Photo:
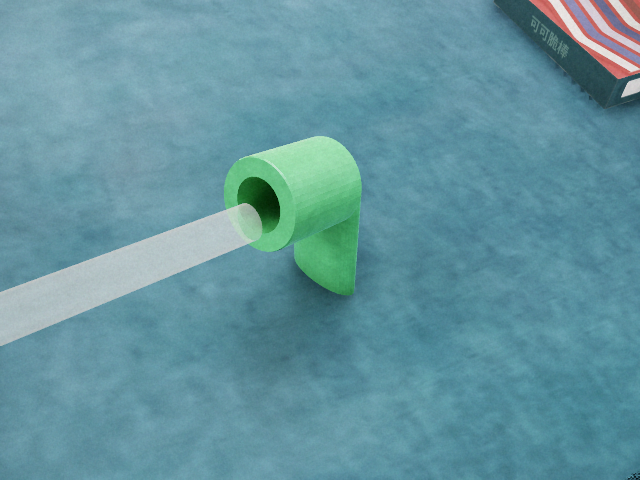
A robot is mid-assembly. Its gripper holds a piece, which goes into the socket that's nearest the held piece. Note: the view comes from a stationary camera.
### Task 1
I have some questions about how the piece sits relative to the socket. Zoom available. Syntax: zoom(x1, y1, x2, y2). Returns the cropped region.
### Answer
zoom(90, 130, 280, 320)
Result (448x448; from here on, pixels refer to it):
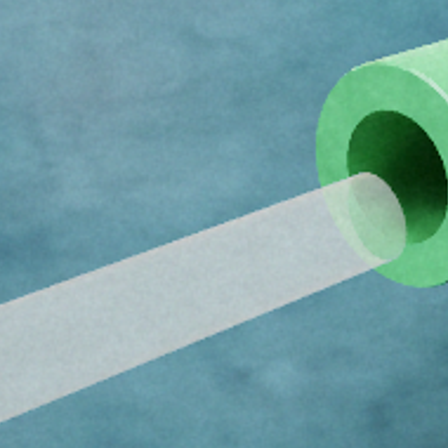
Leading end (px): (376, 216)
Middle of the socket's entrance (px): (396, 177)
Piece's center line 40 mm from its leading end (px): (76, 333)
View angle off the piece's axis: 56°
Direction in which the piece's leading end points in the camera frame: [0.71, -0.32, 0.62]
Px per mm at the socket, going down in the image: 8.4
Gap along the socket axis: 3.0 mm
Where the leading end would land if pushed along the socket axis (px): (393, 210)
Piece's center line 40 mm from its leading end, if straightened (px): (101, 325)
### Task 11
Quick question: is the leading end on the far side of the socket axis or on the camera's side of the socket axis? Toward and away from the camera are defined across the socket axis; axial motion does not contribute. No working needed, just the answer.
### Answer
Far side
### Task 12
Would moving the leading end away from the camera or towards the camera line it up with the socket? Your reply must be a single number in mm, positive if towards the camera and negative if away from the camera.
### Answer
2.6
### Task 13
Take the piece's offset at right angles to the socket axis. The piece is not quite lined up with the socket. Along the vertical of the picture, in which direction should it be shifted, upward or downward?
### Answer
Upward
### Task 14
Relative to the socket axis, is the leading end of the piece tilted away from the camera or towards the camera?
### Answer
Towards
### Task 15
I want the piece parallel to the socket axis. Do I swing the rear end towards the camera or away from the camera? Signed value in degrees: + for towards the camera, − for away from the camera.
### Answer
8
